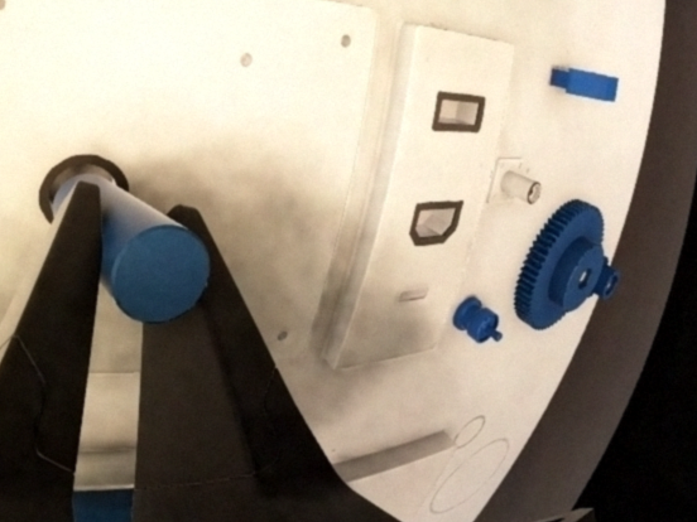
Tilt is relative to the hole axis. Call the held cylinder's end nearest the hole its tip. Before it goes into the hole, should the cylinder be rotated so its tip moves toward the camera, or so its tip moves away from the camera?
It should be rotated so its tip moves toward the camera.
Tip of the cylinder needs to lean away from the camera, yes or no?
No
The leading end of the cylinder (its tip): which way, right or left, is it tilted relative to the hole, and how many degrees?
Left, 9°
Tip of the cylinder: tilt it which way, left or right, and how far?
9° to the right
